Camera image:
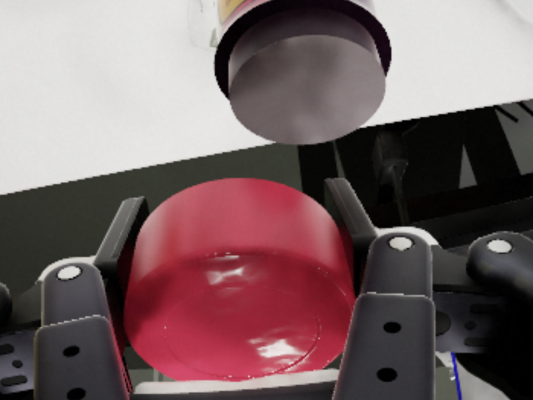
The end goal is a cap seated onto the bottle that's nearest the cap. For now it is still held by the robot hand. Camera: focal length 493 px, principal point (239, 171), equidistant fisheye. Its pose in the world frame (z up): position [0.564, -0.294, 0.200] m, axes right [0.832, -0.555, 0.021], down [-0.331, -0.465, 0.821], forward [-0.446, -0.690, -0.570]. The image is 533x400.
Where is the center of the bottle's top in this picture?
(308, 96)
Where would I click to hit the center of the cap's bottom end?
(239, 262)
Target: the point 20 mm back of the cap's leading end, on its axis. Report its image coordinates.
(241, 328)
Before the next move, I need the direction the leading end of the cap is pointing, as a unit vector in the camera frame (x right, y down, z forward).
[-0.02, -0.55, 0.83]
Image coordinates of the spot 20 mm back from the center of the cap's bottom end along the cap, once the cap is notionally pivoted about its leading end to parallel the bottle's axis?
(241, 343)
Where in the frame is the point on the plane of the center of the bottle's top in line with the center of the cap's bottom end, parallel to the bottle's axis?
(236, 129)
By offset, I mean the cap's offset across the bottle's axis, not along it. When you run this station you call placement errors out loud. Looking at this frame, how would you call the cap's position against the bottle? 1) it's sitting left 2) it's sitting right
1
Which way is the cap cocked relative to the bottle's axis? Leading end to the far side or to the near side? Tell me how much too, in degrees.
Far side, 21 deg
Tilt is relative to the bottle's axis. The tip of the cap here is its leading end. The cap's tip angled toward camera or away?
away
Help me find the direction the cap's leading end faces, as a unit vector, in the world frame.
[-0.20, -0.30, -0.93]
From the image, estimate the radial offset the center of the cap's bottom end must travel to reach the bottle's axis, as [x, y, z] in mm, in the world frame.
[23.4, 0.5, 0.0]
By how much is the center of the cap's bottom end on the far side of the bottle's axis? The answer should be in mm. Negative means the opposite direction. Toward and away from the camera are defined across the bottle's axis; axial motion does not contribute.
+11
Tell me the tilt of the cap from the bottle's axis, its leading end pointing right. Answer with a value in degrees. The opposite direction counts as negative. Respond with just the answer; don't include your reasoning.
-2
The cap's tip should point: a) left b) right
b
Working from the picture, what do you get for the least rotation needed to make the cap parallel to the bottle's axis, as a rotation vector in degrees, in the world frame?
[18, -12, 0]
